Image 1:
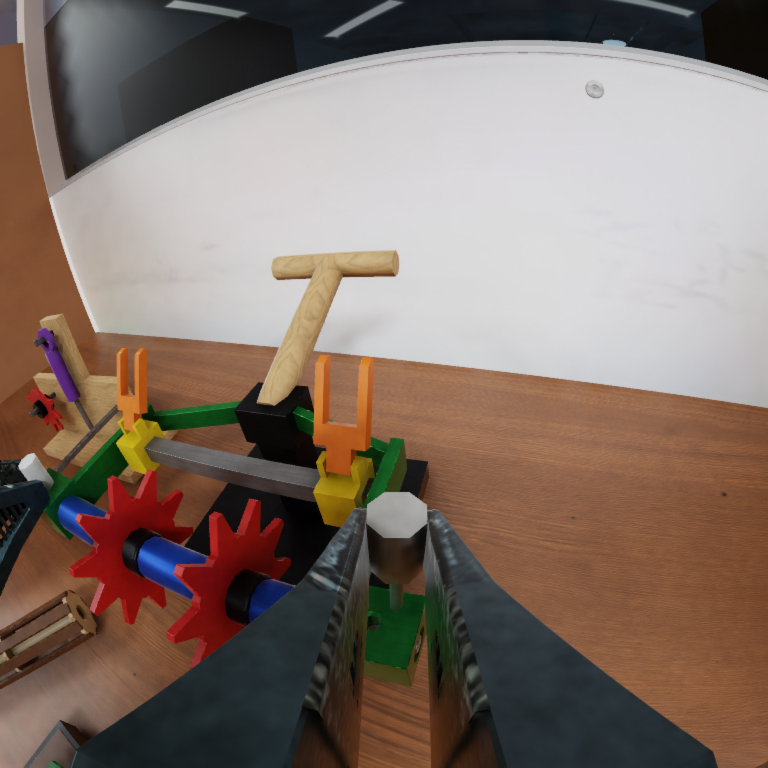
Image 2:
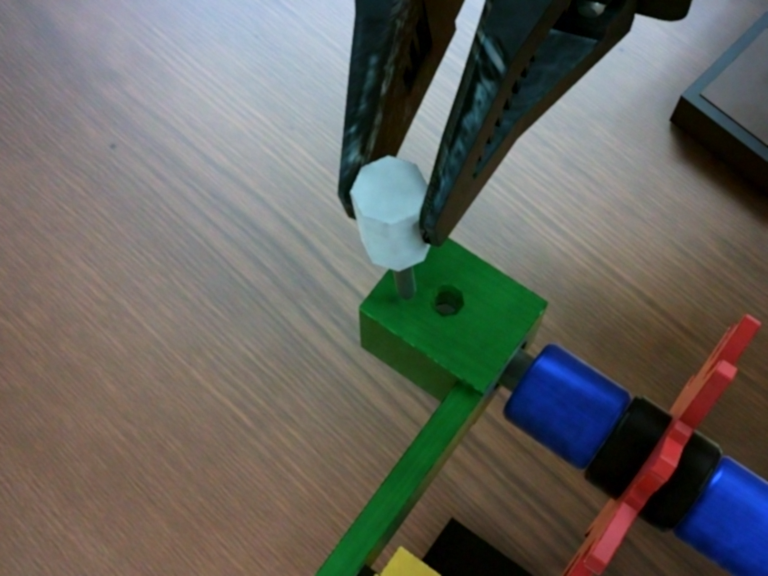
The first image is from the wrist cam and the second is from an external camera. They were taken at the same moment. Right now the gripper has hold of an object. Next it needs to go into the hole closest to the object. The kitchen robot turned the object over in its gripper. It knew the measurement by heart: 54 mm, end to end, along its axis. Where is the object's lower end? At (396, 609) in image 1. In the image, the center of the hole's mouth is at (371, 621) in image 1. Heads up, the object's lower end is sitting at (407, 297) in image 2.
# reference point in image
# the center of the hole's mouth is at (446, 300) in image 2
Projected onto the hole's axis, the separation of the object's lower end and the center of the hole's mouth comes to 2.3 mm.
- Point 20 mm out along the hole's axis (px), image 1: (362, 597)
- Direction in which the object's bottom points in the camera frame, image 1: [0.02, 0.84, 0.55]
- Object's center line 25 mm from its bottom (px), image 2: (400, 252)
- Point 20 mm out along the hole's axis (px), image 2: (451, 267)
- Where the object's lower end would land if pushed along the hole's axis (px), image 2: (407, 300)
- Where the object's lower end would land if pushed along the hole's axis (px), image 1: (397, 612)
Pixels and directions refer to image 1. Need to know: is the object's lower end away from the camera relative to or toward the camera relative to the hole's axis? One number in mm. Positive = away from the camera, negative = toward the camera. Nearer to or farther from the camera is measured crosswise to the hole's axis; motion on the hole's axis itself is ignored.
1
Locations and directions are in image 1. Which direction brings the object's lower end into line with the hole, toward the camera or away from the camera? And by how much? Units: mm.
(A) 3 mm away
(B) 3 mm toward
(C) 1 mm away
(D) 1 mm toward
D
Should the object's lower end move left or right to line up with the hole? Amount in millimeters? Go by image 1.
9 mm left
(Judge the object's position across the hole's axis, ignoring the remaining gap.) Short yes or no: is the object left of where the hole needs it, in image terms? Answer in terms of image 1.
No
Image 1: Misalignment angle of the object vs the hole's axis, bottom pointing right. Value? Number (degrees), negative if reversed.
-5
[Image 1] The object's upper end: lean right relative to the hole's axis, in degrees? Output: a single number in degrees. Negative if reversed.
5
